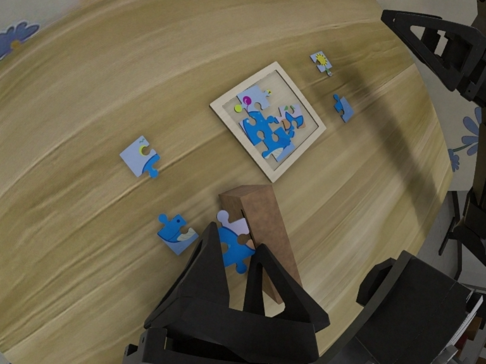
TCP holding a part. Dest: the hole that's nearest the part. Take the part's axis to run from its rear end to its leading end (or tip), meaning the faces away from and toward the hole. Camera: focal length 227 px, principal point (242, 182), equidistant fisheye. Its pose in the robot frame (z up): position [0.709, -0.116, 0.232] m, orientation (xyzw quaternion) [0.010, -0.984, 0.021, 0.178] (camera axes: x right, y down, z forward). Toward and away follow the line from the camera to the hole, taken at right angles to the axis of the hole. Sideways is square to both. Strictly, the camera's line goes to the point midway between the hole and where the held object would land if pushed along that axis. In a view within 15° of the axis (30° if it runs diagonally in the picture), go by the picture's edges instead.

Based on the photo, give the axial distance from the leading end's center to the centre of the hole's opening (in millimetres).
3
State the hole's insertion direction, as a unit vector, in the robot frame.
[-0.93, -0.36, 0.00]
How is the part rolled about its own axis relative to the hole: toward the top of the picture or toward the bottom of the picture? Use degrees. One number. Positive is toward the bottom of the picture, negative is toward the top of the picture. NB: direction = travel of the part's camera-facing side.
0
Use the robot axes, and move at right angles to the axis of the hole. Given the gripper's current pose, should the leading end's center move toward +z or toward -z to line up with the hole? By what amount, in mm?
8 mm -z
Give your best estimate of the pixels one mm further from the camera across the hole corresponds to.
0.3
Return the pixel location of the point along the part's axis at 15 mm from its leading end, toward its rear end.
(232, 243)
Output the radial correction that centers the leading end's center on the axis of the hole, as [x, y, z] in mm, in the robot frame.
[-2.7, 6.8, -8.2]
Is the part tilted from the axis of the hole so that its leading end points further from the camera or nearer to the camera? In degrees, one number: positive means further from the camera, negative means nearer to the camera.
1
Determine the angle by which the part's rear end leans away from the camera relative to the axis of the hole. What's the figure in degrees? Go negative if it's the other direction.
-1
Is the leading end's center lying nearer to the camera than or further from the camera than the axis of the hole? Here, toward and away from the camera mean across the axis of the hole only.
Nearer
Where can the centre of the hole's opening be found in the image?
(252, 240)
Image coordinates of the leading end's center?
(250, 235)
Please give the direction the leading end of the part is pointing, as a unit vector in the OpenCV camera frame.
[0.88, -0.32, 0.35]
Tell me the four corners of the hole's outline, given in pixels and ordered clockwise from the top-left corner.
(240, 209), (242, 209), (263, 268), (261, 267)
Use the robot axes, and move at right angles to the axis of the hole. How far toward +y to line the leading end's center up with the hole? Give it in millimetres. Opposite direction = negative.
7
